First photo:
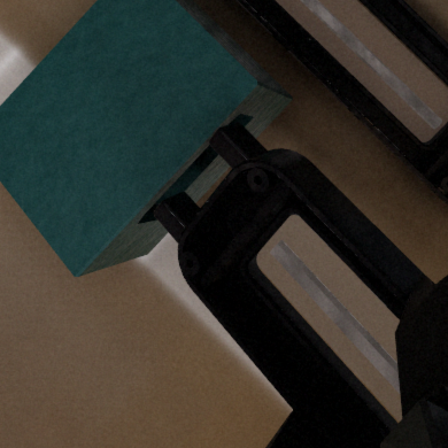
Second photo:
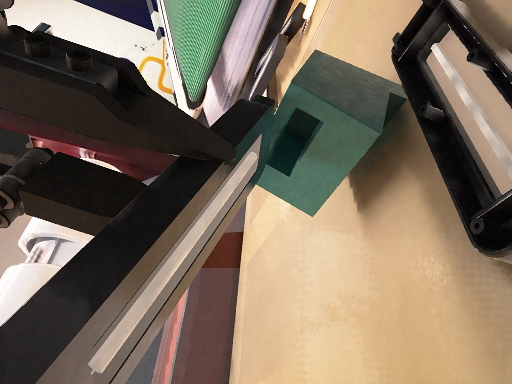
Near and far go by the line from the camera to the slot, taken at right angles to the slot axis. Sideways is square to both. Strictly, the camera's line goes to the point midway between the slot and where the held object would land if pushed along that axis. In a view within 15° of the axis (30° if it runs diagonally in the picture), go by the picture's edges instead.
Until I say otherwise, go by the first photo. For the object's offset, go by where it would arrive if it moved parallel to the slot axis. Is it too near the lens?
Yes

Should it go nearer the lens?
No
